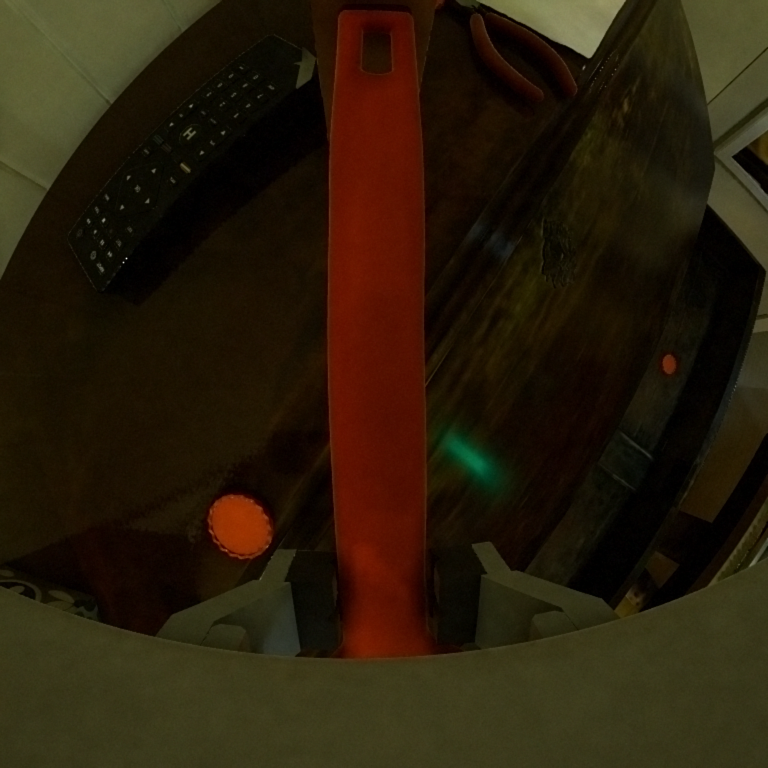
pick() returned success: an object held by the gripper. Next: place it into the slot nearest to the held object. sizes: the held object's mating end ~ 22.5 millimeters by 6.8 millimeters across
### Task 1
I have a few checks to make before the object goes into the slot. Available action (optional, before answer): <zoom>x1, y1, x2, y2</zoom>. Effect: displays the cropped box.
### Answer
<zoom>240, 0, 550, 310</zoom>
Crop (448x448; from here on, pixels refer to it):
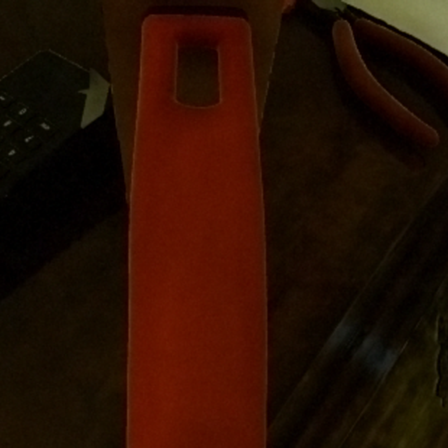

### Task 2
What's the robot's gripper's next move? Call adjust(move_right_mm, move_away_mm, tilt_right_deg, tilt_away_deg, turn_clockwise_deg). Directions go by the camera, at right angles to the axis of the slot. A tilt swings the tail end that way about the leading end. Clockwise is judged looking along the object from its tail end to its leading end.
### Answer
adjust(-0.3, 4.4, 0, -1, -2)

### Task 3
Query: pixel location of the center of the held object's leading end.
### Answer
(196, 21)

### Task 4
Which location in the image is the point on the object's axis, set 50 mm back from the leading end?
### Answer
(199, 185)

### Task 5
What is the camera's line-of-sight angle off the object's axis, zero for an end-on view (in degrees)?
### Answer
35°

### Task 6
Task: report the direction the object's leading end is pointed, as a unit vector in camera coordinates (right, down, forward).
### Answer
[-0.02, -1.00, 0.01]

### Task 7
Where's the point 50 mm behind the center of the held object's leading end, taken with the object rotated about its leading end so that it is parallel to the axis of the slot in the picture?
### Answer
(200, 183)

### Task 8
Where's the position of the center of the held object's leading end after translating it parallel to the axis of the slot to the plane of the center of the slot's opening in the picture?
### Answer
(195, 4)
